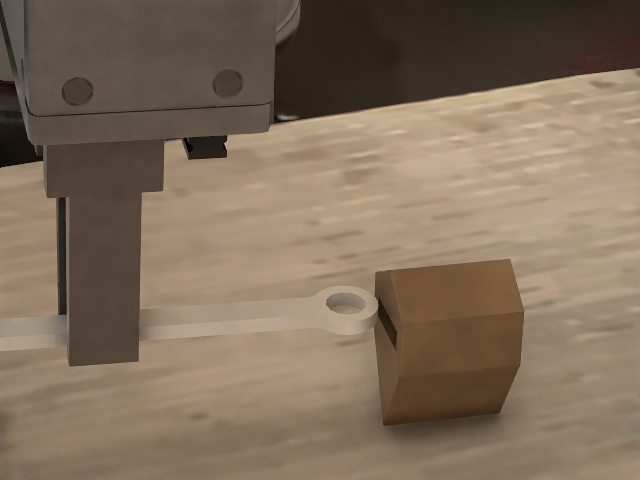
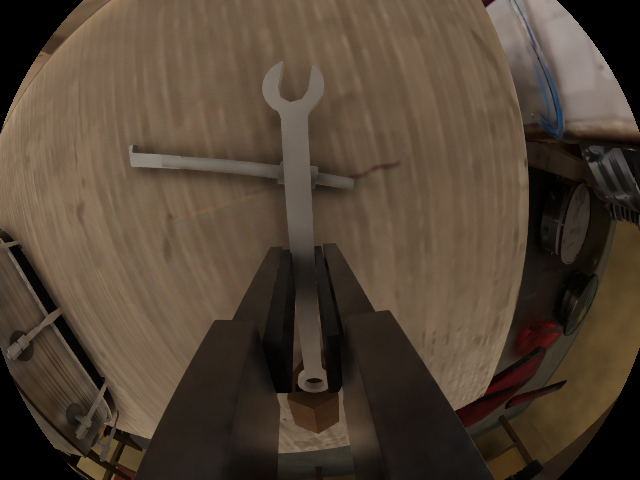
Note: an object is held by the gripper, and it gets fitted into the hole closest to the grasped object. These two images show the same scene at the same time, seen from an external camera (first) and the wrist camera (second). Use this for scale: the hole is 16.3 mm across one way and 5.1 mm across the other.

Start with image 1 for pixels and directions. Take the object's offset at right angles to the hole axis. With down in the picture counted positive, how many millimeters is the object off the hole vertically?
-4 mm
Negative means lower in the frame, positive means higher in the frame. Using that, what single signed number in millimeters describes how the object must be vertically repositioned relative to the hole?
-4 mm
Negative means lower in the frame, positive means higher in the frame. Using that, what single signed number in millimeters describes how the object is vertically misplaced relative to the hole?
+4 mm
